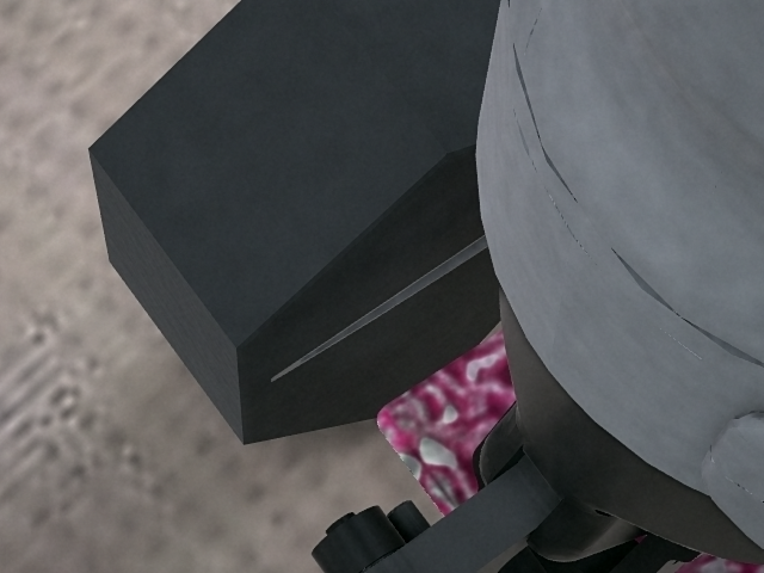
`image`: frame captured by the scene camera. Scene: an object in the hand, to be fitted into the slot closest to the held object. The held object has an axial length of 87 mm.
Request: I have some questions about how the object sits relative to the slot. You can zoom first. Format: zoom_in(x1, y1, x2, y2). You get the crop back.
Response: zoom_in(210, 113, 670, 573)
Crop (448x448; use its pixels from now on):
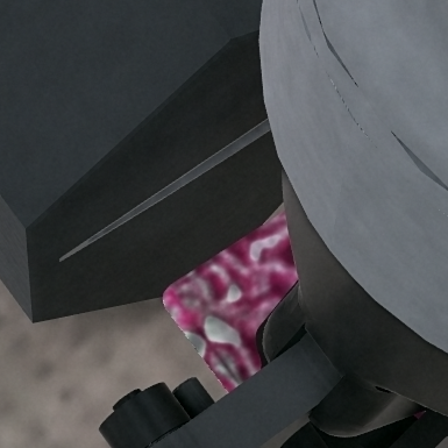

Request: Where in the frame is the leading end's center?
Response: (277, 215)

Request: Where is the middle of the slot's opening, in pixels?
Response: (219, 157)

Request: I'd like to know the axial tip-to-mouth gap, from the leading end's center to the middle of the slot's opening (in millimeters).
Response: 17.6

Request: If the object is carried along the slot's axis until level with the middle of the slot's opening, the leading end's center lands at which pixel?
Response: (224, 147)

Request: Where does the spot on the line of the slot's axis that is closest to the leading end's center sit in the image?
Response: (272, 224)

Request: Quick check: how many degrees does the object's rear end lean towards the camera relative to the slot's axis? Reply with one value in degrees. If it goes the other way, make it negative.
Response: 0

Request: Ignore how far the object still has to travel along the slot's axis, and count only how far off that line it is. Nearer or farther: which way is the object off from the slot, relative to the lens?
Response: Nearer

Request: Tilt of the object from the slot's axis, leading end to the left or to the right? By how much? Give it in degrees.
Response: 1° right
